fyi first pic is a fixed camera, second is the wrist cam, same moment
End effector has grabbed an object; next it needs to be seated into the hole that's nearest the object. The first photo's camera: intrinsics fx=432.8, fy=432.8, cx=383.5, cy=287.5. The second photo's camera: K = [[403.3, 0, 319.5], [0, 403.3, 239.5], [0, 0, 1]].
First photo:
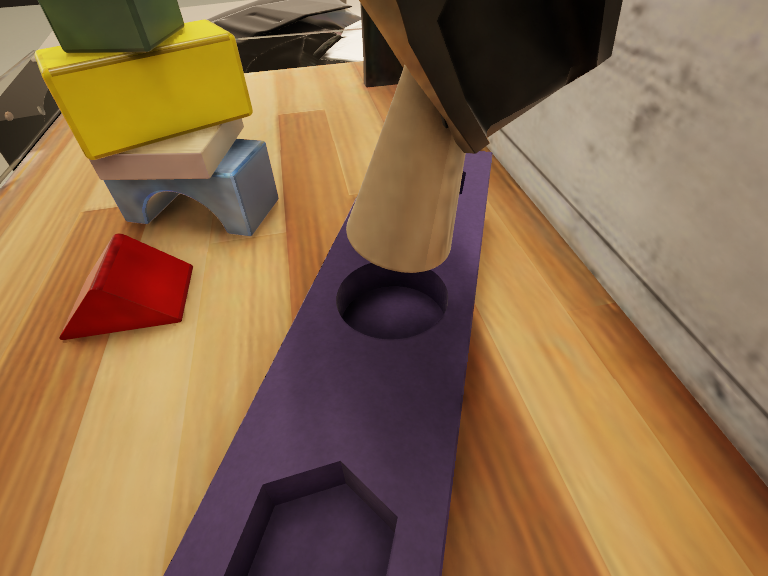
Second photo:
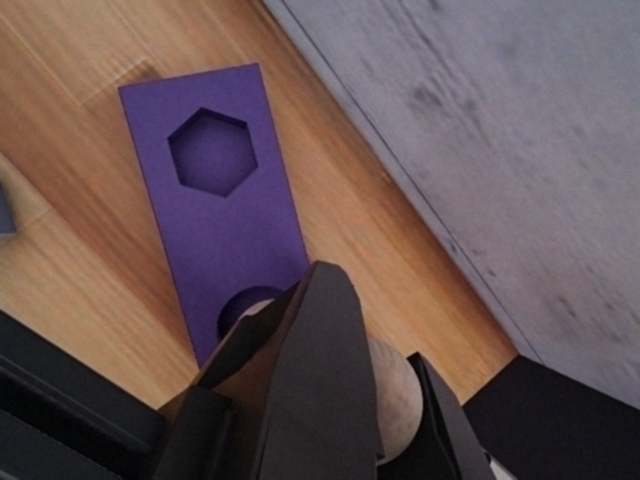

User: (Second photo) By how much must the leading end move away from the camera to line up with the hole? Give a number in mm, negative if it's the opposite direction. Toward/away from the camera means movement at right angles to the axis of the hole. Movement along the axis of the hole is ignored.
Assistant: 0.7
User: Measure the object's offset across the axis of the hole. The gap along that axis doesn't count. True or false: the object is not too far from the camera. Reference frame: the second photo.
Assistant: True
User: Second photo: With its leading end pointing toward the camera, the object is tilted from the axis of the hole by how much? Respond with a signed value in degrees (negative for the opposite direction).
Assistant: -1
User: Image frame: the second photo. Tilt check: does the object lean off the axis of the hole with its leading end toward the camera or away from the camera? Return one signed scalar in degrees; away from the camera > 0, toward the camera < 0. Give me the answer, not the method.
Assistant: 1
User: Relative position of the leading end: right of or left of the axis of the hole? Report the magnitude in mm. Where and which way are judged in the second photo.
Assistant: Right, 1.8 mm
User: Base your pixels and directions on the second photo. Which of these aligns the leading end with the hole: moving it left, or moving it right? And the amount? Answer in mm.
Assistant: Left, 1.8 mm
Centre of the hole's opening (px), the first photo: (392, 295)
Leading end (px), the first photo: (398, 237)
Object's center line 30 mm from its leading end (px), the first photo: (432, 106)
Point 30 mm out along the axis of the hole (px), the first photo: (388, 193)
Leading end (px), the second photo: (271, 341)
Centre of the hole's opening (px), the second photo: (261, 329)
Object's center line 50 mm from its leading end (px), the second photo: (360, 398)
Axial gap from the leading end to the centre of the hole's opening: 18.1 mm
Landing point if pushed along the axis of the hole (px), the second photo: (266, 325)
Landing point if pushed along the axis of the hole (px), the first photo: (399, 294)
